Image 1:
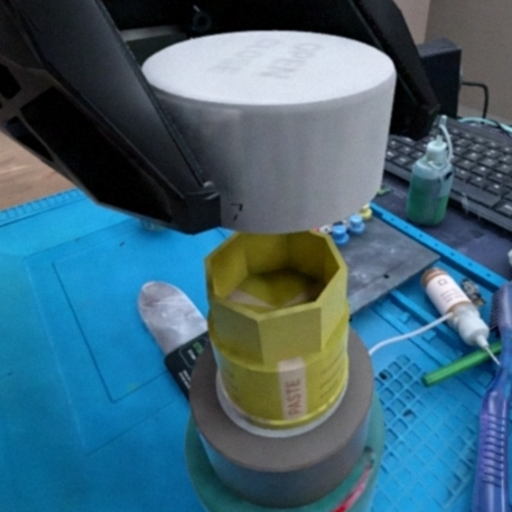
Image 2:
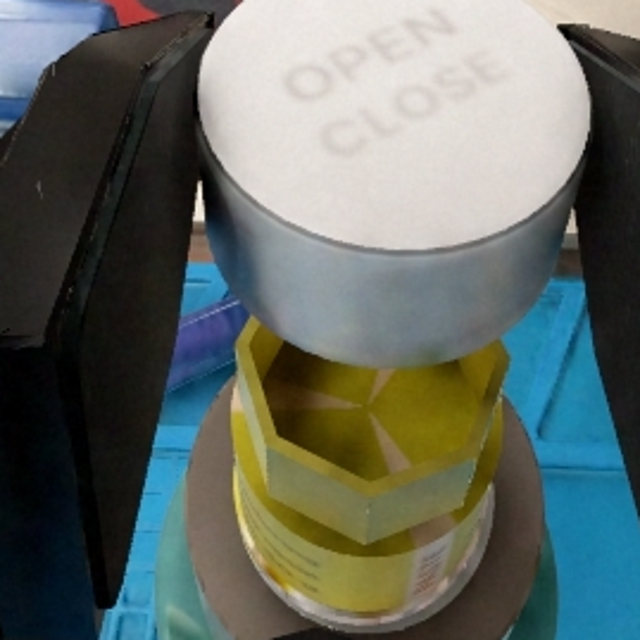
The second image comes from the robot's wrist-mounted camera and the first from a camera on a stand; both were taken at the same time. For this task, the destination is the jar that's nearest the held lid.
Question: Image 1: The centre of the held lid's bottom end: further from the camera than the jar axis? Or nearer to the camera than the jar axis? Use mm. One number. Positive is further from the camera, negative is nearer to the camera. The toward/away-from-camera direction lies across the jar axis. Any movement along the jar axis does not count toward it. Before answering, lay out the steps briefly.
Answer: Image 1: bottom at (277, 168), jar at (274, 263)
Image 2: bottom at (382, 200), jar at (372, 350)
Let g be the gap along the axis, d the offset away from image 1's camera, and s the offset to the right in image 1
s ≈ 2.0 mm
In image 1 it looks 15.6 mm out along the axis: 0.75 g + 0.66 d - 0.01 s = 15.6
In image 2 it looks 13.8 mm out along the axis: 0.44 g - 0.8 d + 0.41 s = 13.8
Solving: g = 23.7 mm, d = -3.2 mm
Final answer: -3.2

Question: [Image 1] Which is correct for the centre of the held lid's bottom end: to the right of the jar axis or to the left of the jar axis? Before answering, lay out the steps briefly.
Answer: Bottom at (277, 168), jar at (274, 263)
Gap along the axis ≈ 23.7 mm
Pushed straight on, it lands at (285, 272)
Its miss has a component of 9.7 px to the right
Scale that way ≈ 4.87 px/mm
Offset = 9.7 / 4.87 = 2.0 mm
Final answer: Right

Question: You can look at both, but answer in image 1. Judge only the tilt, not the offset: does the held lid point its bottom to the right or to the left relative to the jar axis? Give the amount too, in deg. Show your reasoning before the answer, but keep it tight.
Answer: Bottom at (277, 168)
10 mm back along its center line: (273, 109)
If it were straight, that would be at (272, 108)
The difference has a component of 1.1 px to the right
At about 6.69 px/mm, that's 1.1 / 6.69 = 0.2 mm
Its upper end leans asin(0.2 / 10) = 1° that way, so its bottom points to the left
Final answer: 1 deg left

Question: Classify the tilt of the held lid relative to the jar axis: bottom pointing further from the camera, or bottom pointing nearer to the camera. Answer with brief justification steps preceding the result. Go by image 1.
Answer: If it were straight, the held lid would be seen about 62° from end-on
It's seen about 61° from end-on
Its upper end leans 62 - 61 = 1° nearer to the camera, so its bottom points further from the camera
Final answer: Further
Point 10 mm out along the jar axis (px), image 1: (270, 224)
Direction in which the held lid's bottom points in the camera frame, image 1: [-0.02, 0.78, 0.63]
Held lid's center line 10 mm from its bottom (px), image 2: (388, 133)
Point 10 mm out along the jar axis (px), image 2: (376, 305)
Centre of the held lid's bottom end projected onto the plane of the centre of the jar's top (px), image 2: (371, 319)
